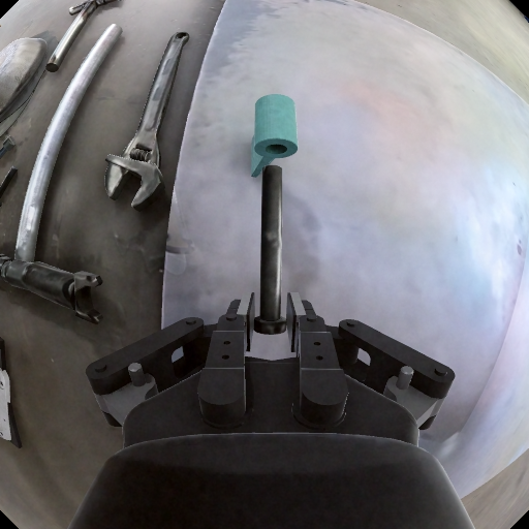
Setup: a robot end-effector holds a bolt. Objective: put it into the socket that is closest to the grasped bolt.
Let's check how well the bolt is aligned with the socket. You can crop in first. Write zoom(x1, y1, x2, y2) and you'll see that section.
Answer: zoom(190, 100, 340, 250)
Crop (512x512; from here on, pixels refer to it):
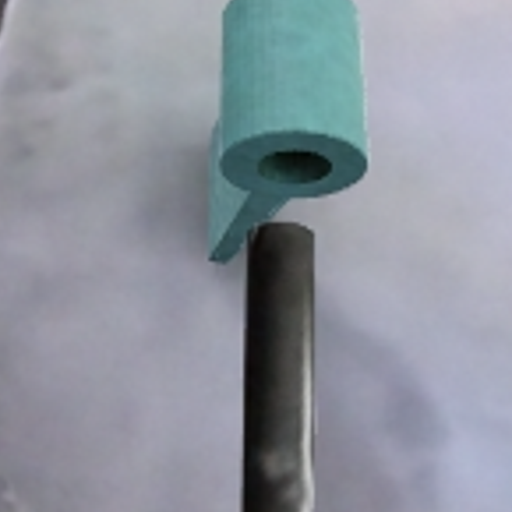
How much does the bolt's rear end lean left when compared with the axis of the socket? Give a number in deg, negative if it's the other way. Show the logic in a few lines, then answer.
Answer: Leading end at (280, 232)
50 mm back along its center line: (278, 489)
If it were straight, that would be at (282, 488)
The difference has a component of 4.9 px left
At about 5.47 px/mm, that's 4.9 / 5.47 = 0.9 mm
Its rear end leans asin(0.9 / 50) = 1° that way, so its leading end points right
Answer: +1
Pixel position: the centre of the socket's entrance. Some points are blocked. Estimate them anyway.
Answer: (294, 167)
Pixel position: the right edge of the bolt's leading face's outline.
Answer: (315, 232)
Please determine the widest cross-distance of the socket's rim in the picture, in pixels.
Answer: 75
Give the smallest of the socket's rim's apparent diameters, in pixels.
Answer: 34
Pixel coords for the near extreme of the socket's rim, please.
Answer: (294, 150)
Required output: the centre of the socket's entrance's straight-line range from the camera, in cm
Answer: 17.6 cm
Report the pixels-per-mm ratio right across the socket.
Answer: 5.0
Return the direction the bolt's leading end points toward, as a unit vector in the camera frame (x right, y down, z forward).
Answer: [0.01, -1.00, -0.03]
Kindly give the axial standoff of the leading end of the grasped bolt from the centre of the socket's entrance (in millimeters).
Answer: 15.5
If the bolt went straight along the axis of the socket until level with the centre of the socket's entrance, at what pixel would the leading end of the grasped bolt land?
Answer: (279, 163)
